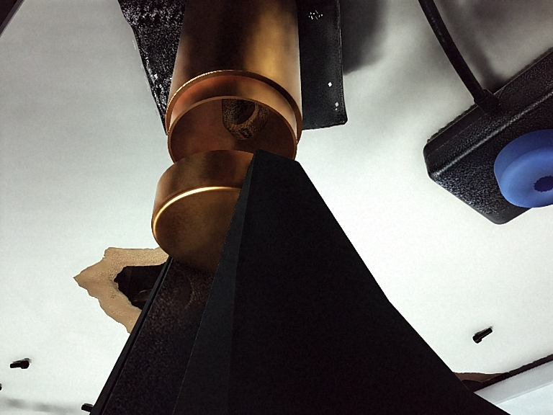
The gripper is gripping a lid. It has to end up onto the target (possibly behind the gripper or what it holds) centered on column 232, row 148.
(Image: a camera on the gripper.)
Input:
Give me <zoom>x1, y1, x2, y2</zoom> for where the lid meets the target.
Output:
<zoom>100, 50, 380, 330</zoom>
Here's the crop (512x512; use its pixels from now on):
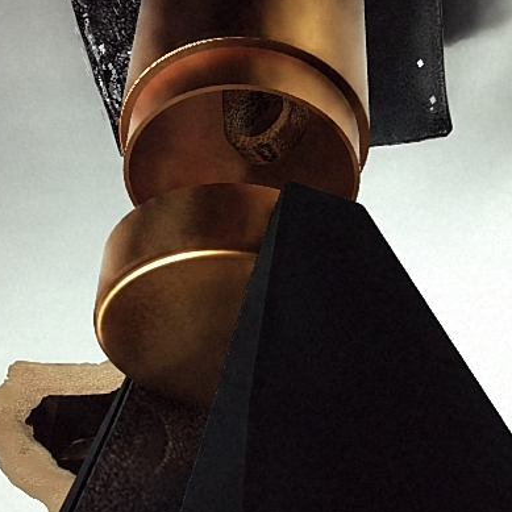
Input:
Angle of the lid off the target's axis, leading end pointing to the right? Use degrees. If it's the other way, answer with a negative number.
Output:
0
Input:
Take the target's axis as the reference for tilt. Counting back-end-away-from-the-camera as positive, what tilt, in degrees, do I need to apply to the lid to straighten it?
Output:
-4 degrees
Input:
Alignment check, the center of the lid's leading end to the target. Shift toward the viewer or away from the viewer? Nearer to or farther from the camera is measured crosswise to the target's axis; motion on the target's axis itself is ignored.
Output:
toward
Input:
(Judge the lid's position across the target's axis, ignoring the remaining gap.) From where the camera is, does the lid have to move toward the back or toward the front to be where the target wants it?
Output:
front
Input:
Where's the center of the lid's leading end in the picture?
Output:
[235, 273]
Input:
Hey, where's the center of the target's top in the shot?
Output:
[242, 180]
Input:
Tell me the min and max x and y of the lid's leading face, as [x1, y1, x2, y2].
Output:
[102, 181, 366, 349]
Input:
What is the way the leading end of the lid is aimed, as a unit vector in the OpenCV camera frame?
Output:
[0.00, -0.78, 0.62]
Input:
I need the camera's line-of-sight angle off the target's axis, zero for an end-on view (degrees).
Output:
42°
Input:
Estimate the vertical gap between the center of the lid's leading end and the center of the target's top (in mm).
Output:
10.2 mm
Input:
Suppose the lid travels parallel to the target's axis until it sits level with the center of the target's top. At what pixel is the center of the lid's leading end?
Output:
[239, 217]
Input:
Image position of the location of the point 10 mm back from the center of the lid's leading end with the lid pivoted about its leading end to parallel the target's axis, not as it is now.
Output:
[231, 333]
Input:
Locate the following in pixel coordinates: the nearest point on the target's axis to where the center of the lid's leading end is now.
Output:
[238, 236]
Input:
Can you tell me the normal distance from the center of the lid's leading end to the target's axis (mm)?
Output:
6.6 mm
